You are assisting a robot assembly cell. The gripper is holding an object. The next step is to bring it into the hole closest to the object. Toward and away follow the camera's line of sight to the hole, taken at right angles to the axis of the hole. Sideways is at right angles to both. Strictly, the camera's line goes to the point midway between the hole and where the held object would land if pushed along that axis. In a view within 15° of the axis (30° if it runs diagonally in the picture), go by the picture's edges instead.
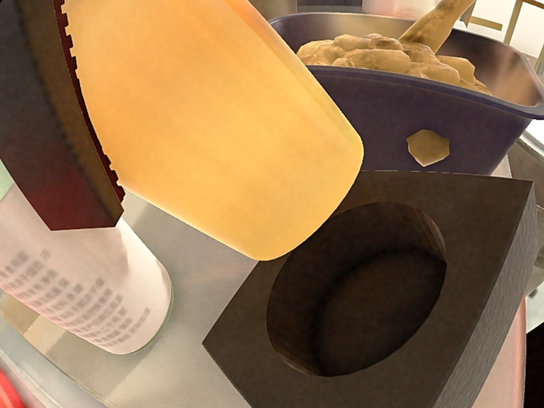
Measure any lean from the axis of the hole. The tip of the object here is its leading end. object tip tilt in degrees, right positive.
9

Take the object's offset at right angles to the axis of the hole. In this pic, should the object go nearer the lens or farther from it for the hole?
Nearer

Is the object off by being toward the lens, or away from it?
Away from the lens, 19.1 mm.
